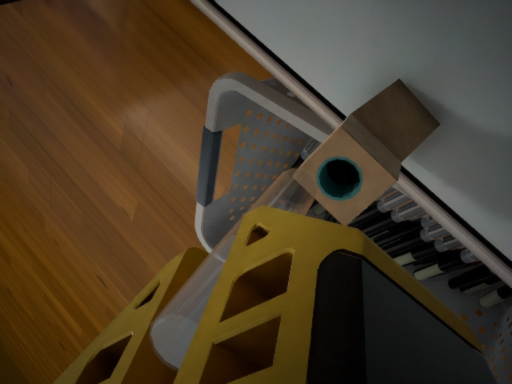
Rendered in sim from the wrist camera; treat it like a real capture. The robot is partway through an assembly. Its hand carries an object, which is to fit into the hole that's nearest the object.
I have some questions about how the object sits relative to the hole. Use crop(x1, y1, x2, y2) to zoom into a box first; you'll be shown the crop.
crop(240, 60, 380, 200)
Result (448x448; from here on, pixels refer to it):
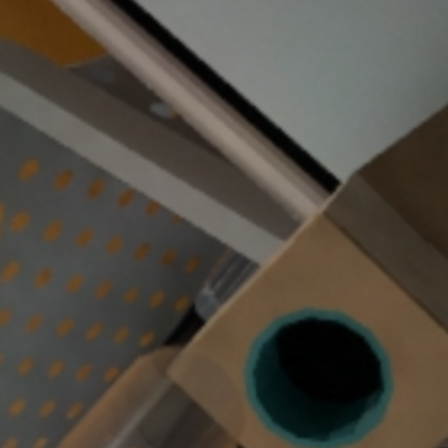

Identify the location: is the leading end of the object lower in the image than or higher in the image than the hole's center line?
Higher
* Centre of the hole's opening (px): [317, 380]
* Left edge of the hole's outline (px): [252, 373]
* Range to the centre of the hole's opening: 15.0 cm
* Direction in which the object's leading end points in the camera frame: [0.32, -0.33, 0.89]
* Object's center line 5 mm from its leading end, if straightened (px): [171, 421]
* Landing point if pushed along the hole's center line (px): [230, 344]
